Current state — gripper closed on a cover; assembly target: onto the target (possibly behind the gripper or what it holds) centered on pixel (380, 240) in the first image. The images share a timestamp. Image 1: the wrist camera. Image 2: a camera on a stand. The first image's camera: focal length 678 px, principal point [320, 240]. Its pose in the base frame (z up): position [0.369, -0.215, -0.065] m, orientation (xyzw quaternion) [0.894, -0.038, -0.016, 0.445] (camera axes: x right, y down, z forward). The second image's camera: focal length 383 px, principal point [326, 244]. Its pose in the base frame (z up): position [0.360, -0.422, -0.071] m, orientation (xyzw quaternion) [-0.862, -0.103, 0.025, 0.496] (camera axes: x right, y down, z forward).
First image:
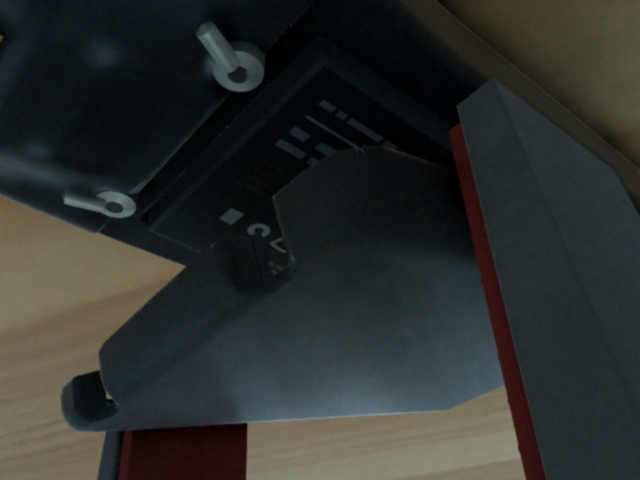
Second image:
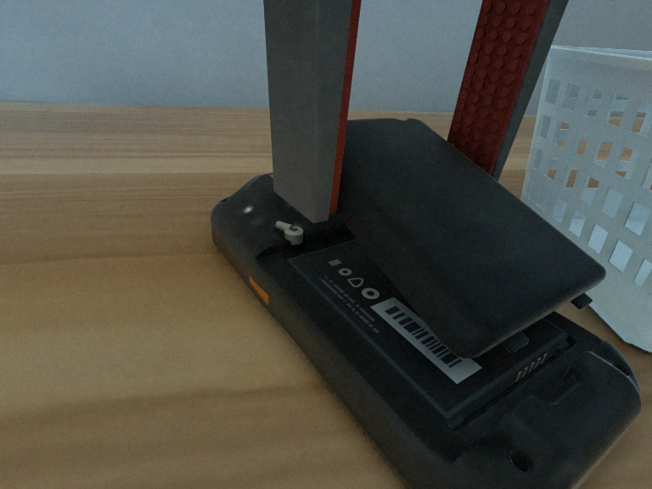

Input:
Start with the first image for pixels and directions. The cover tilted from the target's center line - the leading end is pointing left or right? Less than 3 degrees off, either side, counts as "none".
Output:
left

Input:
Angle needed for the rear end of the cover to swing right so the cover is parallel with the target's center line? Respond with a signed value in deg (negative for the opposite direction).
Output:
-13

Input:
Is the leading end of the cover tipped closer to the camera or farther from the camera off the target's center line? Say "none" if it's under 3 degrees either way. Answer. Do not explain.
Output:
closer

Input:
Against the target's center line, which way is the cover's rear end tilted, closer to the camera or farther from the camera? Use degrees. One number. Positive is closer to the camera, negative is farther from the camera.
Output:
-11

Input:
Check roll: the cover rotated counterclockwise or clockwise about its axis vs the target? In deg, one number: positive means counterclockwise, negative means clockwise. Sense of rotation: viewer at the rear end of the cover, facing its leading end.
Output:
0

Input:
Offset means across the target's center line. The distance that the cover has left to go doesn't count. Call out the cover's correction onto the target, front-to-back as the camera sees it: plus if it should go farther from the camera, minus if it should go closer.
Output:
+10.6 mm

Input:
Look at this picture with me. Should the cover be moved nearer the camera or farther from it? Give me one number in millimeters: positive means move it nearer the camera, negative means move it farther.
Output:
-10.6 mm

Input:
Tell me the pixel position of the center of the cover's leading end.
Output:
[402, 320]

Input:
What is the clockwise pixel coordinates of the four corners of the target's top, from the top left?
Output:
[141, 231], [321, 53], [608, 249], [413, 348]

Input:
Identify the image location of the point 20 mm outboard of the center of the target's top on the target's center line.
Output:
[386, 331]

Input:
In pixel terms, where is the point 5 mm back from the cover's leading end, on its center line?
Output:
[412, 350]

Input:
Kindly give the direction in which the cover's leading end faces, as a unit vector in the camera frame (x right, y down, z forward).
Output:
[-0.26, -0.86, 0.45]

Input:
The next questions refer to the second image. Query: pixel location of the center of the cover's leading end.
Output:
[434, 210]

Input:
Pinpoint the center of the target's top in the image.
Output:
[413, 292]

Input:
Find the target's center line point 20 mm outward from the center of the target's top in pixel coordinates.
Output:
[425, 237]

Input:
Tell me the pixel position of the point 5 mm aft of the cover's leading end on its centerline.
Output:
[442, 197]

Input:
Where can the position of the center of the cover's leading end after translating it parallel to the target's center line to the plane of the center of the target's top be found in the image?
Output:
[420, 274]

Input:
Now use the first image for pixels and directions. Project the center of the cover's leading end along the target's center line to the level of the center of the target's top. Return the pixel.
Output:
[391, 204]

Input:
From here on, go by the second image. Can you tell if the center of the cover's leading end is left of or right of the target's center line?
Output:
right
